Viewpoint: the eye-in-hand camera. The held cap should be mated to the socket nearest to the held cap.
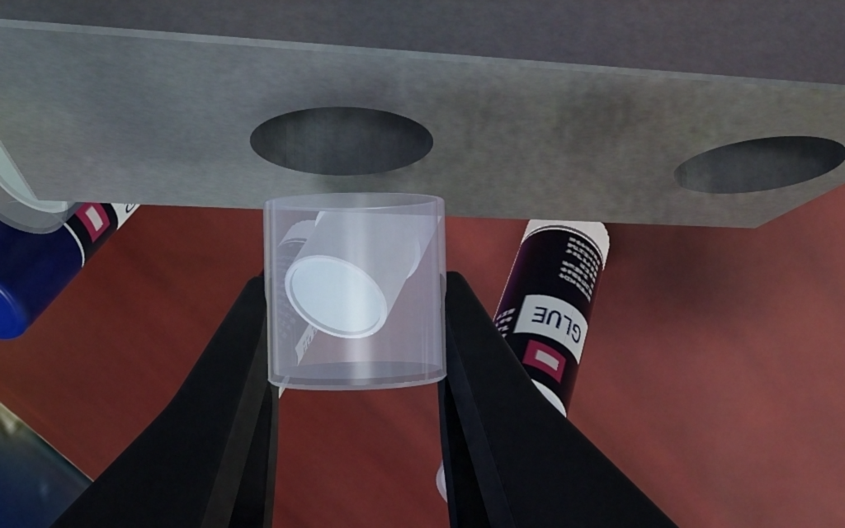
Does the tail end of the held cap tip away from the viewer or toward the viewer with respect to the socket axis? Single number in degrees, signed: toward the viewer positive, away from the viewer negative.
-13.2
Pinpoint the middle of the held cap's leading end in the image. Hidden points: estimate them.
(354, 201)
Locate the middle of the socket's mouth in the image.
(342, 144)
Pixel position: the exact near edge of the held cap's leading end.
(355, 192)
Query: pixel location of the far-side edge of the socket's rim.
(343, 175)
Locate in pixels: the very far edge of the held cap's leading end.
(353, 208)
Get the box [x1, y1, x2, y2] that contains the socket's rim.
[249, 106, 433, 175]
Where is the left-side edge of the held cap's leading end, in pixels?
(263, 202)
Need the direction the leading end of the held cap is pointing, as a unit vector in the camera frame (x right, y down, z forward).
[-0.02, -1.00, 0.01]
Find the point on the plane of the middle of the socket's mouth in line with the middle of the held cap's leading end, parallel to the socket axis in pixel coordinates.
(354, 144)
